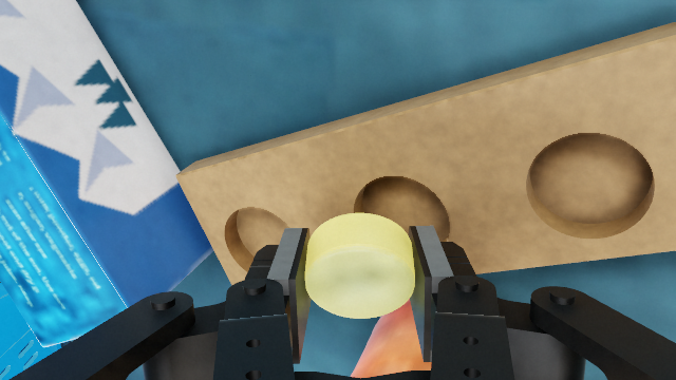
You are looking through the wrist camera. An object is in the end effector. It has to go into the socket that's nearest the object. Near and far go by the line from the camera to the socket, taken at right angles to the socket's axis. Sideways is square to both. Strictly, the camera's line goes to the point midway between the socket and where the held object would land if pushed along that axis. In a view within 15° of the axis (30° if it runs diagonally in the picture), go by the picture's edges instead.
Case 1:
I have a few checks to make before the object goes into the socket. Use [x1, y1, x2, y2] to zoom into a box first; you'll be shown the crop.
[280, 130, 530, 380]
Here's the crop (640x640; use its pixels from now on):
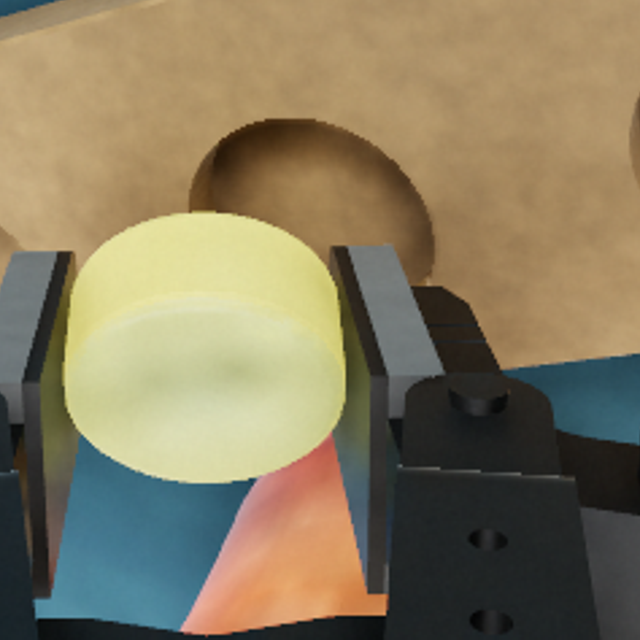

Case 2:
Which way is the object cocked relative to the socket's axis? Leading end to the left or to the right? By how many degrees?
left, 24°

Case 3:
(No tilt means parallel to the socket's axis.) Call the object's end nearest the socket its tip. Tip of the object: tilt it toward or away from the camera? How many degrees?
Away, 3°

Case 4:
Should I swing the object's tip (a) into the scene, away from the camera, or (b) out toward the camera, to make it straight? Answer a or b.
a
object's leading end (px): (204, 304)
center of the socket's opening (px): (307, 233)
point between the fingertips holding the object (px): (203, 351)
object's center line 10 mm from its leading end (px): (204, 373)
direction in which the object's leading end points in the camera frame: [0.03, -0.65, 0.76]
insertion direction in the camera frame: [0.38, -0.44, 0.81]

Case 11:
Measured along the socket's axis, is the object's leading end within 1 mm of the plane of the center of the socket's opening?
no
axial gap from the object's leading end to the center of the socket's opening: 19.0 mm
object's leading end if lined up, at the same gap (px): (255, 318)
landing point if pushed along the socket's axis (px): (260, 221)
